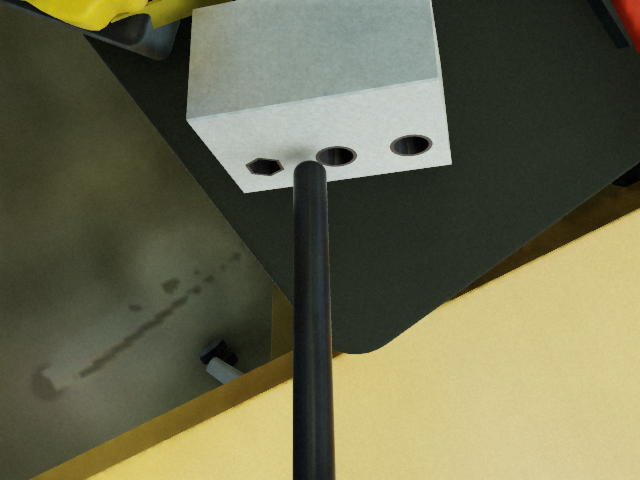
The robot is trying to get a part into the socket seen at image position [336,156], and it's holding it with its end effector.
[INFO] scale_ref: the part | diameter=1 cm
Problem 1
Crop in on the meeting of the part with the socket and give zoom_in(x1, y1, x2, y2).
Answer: zoom_in(240, 100, 400, 260)
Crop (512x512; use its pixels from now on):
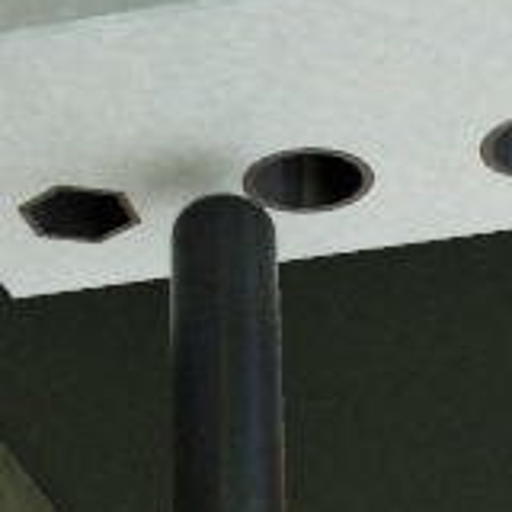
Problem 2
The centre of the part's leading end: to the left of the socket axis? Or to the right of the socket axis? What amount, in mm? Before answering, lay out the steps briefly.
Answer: Leading end at (223, 213), socket at (308, 181)
Gap along the axis ≈ 4.9 mm
Pushed straight in, it lands at (222, 168)
Its miss has a component of 85.1 px left
Scale that way ≈ 10.43 px/mm
Offset = 85.1 / 10.43 = 8.2 mm
So: 8.2 mm left
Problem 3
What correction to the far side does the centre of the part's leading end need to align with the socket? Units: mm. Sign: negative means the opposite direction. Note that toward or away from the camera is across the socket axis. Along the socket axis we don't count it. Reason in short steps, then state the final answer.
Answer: Leading end at (223, 213), socket at (308, 181)
Gap along the axis ≈ 4.9 mm
Pushed straight in, it lands at (222, 168)
Its miss has a component of 15.5 px to the near side
Scale that way ≈ 5.22 px/mm
Offset = 15.5 / 5.22 = 3.0 mm
So: 3.0
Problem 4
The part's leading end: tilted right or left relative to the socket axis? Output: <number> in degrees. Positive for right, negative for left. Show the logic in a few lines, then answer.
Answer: Leading end at (223, 213)
30 mm back along its center line: (227, 483)
If it were straight, that would be at (229, 509)
The difference has a component of 0.9 px left
At about 11.34 px/mm, that's 0.9 / 11.34 = 0.1 mm
Its rear end leans asin(0.1 / 30) = 0° that way
So: 0
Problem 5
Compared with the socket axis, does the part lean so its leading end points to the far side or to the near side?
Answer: Far side
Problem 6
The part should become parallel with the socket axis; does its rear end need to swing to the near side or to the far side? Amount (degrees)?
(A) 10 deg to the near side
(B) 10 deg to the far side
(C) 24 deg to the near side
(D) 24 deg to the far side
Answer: B
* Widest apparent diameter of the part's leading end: 97 px
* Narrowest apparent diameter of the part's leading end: 61 px
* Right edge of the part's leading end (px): (272, 212)
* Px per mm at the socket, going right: 10.4
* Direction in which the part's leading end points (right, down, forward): [-0.02, -0.84, 0.54]
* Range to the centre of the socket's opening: 21.5 cm
